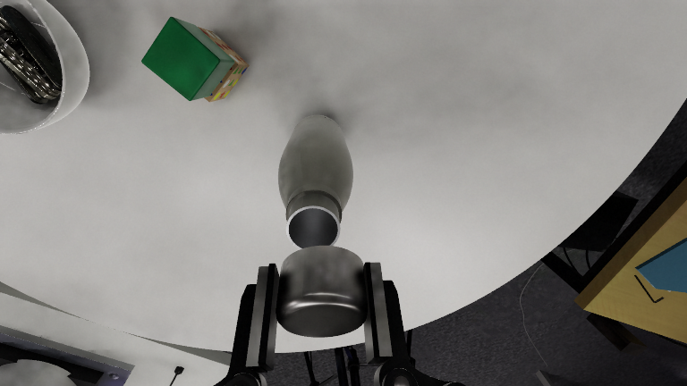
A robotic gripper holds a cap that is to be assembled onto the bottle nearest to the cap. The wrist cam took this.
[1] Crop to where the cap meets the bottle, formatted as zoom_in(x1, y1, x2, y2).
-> zoom_in(240, 150, 440, 350)
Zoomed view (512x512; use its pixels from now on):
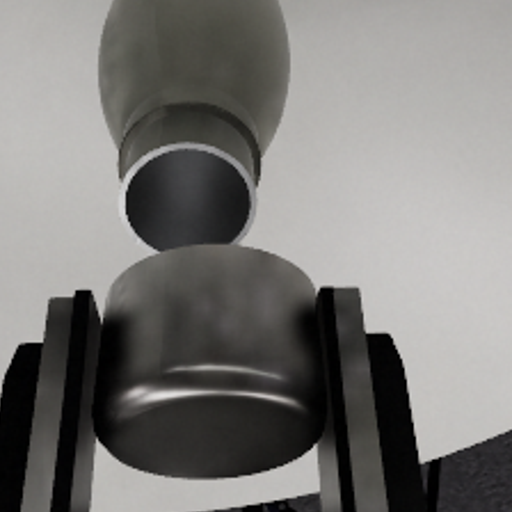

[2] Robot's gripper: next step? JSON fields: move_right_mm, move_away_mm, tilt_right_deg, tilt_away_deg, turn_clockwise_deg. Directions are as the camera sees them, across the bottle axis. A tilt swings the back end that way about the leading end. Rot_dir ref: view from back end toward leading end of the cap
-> {"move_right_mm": -5.6, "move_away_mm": 0.5, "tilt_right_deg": -1, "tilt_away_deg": -20, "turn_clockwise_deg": 0}
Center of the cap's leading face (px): [212, 299]
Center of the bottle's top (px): [188, 205]
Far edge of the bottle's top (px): [186, 263]
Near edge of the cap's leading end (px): [216, 236]
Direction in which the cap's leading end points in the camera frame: [-0.05, -0.69, 0.72]
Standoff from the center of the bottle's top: 35 mm
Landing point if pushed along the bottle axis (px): [212, 203]
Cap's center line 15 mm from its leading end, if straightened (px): [212, 356]
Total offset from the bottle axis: 6 mm
